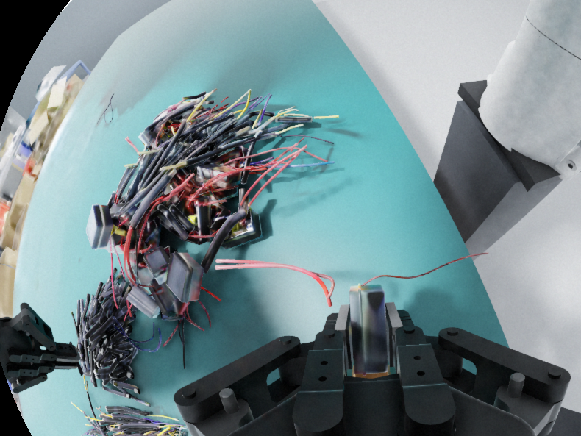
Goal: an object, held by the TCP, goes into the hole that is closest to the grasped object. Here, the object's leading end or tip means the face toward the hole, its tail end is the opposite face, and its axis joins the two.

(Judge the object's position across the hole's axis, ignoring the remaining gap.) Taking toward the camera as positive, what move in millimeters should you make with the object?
-5.4 mm
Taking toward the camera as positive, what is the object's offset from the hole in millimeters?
5.4 mm
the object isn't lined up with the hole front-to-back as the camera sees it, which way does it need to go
back, away from the camera
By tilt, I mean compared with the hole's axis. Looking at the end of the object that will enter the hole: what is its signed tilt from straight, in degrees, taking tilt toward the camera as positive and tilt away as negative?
2°
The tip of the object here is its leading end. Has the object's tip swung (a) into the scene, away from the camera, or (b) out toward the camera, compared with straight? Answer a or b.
b
